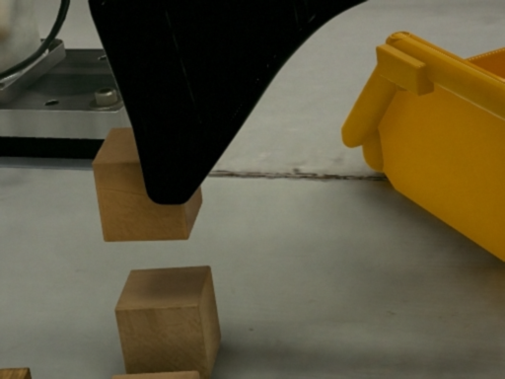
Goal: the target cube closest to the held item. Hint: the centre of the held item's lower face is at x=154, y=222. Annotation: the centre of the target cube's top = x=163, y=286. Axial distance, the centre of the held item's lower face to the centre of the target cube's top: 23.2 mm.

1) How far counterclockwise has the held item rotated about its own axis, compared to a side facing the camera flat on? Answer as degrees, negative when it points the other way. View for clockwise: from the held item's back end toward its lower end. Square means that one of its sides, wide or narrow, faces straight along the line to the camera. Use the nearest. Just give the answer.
-14.6
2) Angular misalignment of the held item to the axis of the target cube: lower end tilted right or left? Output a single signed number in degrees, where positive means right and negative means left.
-1.4
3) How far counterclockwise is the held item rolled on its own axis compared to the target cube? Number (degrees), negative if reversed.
-1.1
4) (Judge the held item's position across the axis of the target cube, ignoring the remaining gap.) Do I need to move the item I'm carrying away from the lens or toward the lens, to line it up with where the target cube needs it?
I need to move it toward the lens.
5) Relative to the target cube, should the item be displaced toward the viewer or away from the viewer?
Toward the viewer
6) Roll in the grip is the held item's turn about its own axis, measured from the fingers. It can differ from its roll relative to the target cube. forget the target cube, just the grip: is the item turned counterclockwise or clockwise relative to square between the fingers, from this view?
counterclockwise
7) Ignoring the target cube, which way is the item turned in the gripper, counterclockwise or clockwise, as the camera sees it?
It's turned counterclockwise in the gripper.
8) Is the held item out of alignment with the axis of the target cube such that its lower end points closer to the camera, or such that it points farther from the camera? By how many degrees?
farther, 1.5 degrees
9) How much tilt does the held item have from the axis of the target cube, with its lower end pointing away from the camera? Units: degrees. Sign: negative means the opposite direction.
1.5
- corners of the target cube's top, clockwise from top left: x=129, y=268, x=211, y=264, x=198, y=304, x=113, y=309
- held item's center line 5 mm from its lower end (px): x=152, y=209
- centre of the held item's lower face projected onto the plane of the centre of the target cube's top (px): x=164, y=281
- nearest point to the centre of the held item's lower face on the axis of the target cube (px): x=153, y=226
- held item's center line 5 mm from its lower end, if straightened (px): x=152, y=209
